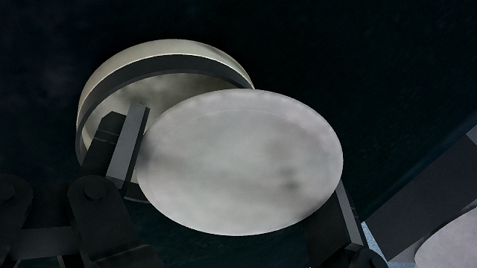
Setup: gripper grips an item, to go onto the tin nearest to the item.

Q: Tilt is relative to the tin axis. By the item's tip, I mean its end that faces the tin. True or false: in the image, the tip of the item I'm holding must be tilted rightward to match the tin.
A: False
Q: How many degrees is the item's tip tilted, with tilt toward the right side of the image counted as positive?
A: 12°
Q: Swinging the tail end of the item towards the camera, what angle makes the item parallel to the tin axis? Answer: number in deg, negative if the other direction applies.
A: -6
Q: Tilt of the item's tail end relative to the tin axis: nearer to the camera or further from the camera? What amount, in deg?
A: Nearer, 6 degrees
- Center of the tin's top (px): (178, 148)
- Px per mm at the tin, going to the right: 2.6
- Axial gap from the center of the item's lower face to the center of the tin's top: 18 mm
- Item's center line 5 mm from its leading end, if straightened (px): (242, 183)
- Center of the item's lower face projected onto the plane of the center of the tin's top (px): (228, 137)
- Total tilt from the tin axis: 13 degrees
